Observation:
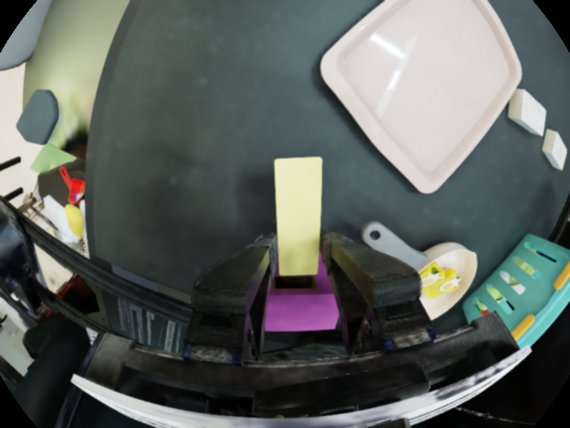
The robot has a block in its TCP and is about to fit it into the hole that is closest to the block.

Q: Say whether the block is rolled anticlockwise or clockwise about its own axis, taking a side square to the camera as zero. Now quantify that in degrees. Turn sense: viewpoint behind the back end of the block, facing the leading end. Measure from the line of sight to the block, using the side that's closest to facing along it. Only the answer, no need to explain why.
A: 3° anticlockwise
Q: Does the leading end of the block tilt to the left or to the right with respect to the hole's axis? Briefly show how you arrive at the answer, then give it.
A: Leading end at (298, 271)
50 mm back along its center line: (297, 201)
If it were straight, that would be at (303, 204)
The difference has a component of 5.3 px to the left
At about 1.7 px/mm, that's 5.3 / 1.7 = 3.1 mm
Its back end leans asin(3.1 / 50) = 4° that way, so its leading end points to the right
Answer: Right
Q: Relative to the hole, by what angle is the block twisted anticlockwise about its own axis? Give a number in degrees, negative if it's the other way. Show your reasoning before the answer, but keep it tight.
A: Across its leading end, its midline runs from (279, 272) to (316, 271)
Matched to the hole, that would run from (279, 272) to (316, 270)
So it's rolled about 2° clockwise
Answer: -2
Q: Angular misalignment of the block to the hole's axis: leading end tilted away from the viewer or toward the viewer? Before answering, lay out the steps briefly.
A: Leading end at (298, 271)
50 mm back along its center line: (297, 201)
If it were straight, that would be at (303, 204)
The difference has a component of 3.1 px away from the viewer
At about 0.65 px/mm, that's 3.1 / 0.65 = 4.8 mm
Its back end leans asin(4.8 / 50) = 6° that way, so its leading end points toward the viewer
Answer: Toward
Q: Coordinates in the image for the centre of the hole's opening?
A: (294, 282)
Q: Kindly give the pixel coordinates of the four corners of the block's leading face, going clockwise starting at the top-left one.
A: (279, 268), (315, 267), (317, 275), (279, 276)
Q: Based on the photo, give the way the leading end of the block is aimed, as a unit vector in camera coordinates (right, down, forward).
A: [0.03, 0.94, 0.34]
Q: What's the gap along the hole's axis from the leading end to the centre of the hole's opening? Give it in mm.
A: 11.6 mm
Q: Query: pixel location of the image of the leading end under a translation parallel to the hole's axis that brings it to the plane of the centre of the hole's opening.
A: (297, 284)
